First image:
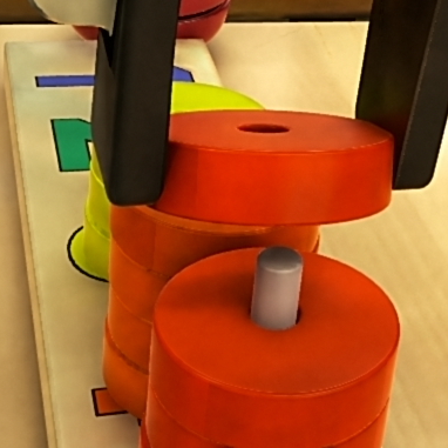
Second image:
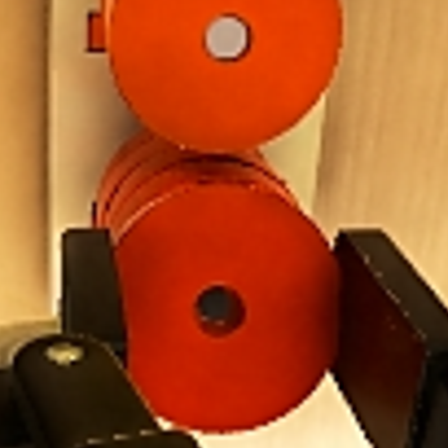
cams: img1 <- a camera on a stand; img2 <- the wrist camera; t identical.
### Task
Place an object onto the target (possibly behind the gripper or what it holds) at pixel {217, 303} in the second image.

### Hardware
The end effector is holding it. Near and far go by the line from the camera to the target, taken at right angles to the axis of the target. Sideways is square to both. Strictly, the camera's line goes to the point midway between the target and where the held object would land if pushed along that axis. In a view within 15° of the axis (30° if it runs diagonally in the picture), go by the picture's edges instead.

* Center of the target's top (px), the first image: (280, 257)
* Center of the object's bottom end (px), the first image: (264, 197)
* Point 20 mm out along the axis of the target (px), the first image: (294, 136)
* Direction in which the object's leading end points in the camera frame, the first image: [-0.06, 1.00, 0.06]
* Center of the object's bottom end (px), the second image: (210, 305)
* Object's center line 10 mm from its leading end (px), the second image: (223, 310)
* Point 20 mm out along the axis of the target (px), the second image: (236, 357)
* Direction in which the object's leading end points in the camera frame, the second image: [-0.06, -0.10, 0.99]
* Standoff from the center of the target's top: 8.2 mm
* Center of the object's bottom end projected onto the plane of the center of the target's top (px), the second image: (204, 285)
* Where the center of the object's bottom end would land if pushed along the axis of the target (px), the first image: (259, 245)
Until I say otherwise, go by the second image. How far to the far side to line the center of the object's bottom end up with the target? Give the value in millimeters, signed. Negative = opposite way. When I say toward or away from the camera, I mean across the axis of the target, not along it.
3.9
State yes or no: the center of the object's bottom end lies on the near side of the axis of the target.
Yes
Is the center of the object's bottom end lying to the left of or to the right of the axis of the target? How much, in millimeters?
1.0 mm left
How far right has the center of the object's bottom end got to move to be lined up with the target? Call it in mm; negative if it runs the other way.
1.0
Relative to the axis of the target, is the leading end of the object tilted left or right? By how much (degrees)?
8 degrees left
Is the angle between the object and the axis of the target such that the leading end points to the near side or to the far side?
Far side
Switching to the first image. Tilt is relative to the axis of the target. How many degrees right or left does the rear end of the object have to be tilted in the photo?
4° right.
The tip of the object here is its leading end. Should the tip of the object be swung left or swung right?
It should be swung left.
